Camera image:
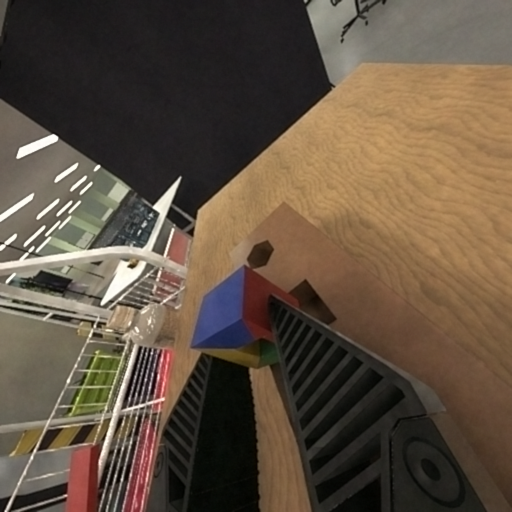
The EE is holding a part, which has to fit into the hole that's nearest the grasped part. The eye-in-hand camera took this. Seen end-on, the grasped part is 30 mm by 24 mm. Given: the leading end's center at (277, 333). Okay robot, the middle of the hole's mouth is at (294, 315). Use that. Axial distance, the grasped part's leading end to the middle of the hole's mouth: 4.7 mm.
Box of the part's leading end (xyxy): [256, 299, 309, 369]
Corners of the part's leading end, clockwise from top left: (256, 322), (298, 299), (309, 350), (256, 369)
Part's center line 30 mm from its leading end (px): (229, 310)
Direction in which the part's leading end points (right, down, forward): [0.71, 0.53, 0.46]
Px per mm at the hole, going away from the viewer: 1.8
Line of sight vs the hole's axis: 30 degrees
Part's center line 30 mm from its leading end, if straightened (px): (235, 319)
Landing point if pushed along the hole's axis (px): (282, 335)
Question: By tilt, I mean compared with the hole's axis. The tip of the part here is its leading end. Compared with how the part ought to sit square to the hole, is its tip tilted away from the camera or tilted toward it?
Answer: Toward it
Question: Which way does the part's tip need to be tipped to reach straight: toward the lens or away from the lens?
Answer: Away from the lens, by 12°.
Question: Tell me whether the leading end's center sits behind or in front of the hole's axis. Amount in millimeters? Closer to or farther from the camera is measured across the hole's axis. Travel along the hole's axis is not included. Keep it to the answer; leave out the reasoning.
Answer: Behind, 2.7 mm
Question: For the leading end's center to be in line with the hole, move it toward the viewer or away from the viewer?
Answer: Toward
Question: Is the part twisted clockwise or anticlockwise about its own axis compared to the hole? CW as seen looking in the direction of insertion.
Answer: Clockwise
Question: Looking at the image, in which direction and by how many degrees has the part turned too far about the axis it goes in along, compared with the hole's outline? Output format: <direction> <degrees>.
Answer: clockwise 15
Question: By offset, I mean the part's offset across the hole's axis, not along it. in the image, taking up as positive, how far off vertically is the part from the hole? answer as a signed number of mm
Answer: -11.3 mm
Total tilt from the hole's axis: 12 degrees
